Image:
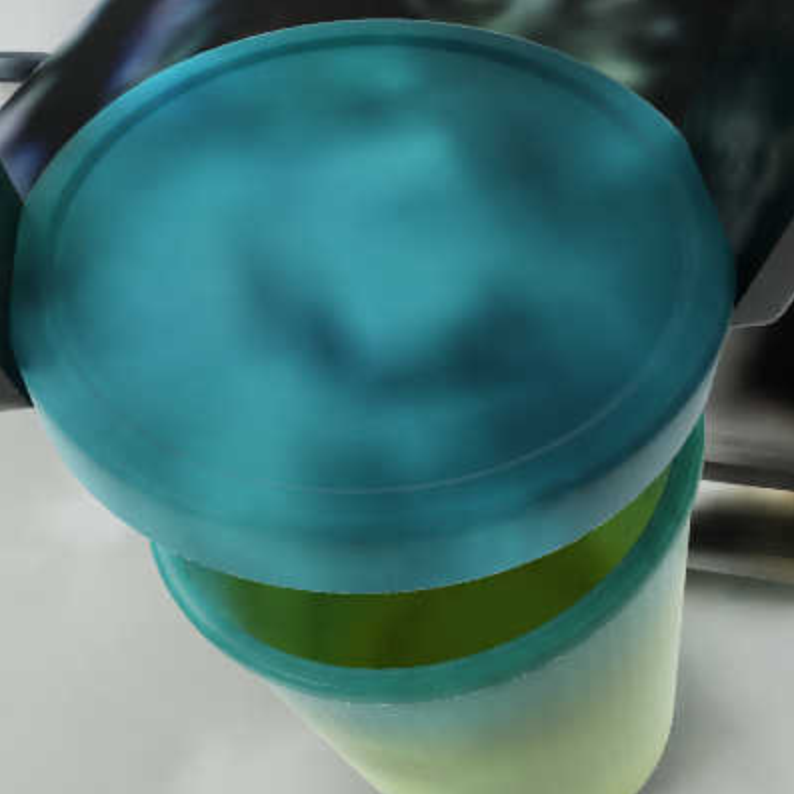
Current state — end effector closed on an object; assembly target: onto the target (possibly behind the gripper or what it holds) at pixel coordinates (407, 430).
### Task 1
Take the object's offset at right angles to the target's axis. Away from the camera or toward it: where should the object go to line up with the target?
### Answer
Toward it

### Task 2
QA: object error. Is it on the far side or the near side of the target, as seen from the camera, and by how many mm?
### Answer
Far side, 2.6 mm

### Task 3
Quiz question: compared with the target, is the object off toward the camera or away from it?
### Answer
Away from it

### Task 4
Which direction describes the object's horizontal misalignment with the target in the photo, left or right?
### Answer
Right

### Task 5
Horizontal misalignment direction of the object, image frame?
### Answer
right

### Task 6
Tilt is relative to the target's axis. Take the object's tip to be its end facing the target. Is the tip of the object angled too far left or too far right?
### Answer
Too far left

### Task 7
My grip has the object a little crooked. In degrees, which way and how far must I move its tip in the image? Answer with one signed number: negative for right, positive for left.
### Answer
-12°
